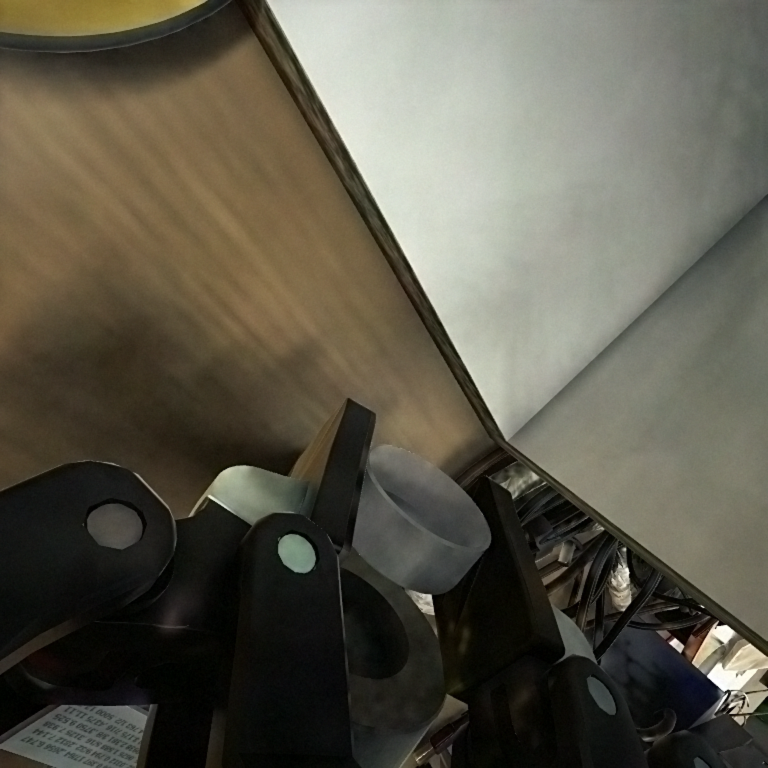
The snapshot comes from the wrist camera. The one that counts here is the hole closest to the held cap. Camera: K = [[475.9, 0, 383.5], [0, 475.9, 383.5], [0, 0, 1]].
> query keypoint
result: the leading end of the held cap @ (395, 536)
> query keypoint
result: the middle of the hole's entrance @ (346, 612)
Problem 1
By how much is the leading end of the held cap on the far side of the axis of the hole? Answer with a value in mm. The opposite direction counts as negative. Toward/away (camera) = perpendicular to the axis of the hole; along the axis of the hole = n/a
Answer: 0.3
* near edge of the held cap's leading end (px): (372, 571)
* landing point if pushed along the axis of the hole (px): (346, 612)

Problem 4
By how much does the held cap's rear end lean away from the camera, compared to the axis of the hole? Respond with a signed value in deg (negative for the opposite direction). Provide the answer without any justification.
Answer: -6
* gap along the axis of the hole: 18.6 mm
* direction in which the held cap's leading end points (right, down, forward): [-0.54, 0.80, 0.27]
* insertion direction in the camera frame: [-0.51, 0.85, 0.15]
